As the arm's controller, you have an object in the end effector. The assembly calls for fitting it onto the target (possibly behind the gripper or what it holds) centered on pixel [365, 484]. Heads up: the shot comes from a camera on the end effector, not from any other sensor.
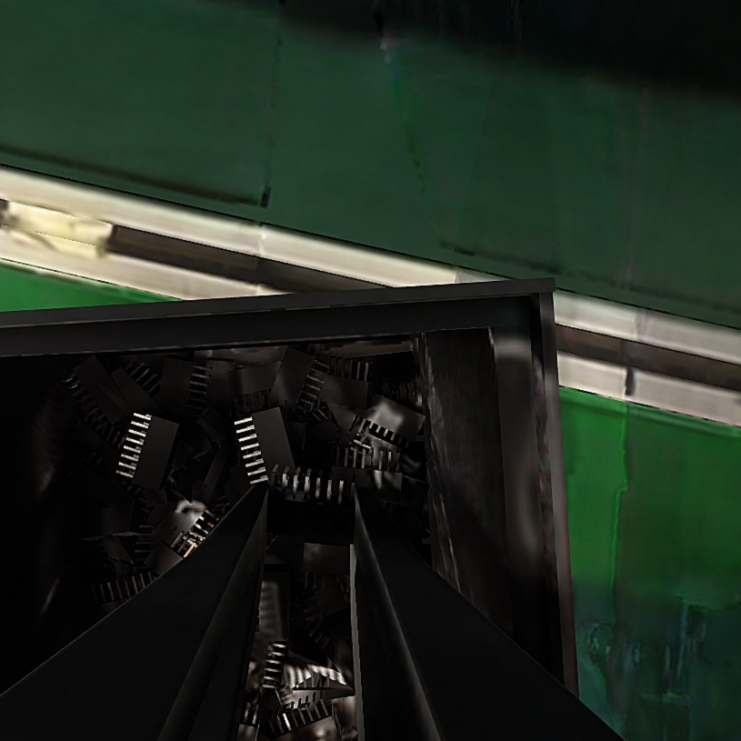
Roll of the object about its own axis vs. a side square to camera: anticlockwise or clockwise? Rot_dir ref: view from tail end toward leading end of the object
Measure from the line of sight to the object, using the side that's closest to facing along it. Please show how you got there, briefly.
Across its leading end, its midline runs from [269, 492] to [357, 503]
Square to the camera, that would run from [270, 484] to [356, 511]
So it's rolled about 11° anticlockwise
Final answer: Anticlockwise

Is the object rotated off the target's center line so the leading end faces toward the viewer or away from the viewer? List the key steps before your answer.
Leading end at [313, 497]
10 mm back along its center line: [305, 521]
If it were straight, that would be at [309, 513]
The difference has a component of 8.8 px away from the viewer
At about 4.8 px/mm, that's 8.8 / 4.8 = 1.8 mm
Its tail end leans asin(1.8 / 10) = 10° that way, so its leading end points toward the viewer
Final answer: Toward

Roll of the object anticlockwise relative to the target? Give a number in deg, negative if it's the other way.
-1

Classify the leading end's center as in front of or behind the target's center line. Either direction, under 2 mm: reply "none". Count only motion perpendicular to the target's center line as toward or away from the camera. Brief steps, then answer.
Leading end at [313, 497], target at [365, 484]
Gap along the axis ≈ 29.8 mm
Pushed straight on, it lands at [321, 464]
Its miss has a component of 16.4 px toward the viewer
Scale that way ≈ 3.43 px/mm
Offset = 16.4 / 3.43 = 4.8 mm
Final answer: In front

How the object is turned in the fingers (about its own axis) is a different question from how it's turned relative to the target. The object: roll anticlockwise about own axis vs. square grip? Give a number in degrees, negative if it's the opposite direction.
-1

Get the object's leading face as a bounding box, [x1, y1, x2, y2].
[267, 464, 357, 530]

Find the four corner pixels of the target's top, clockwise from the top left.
[331, 465], [402, 472], [400, 502], [329, 495]

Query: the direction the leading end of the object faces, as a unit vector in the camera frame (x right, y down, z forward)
[0.09, -0.17, 0.98]

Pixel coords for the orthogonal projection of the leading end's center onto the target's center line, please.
[369, 523]
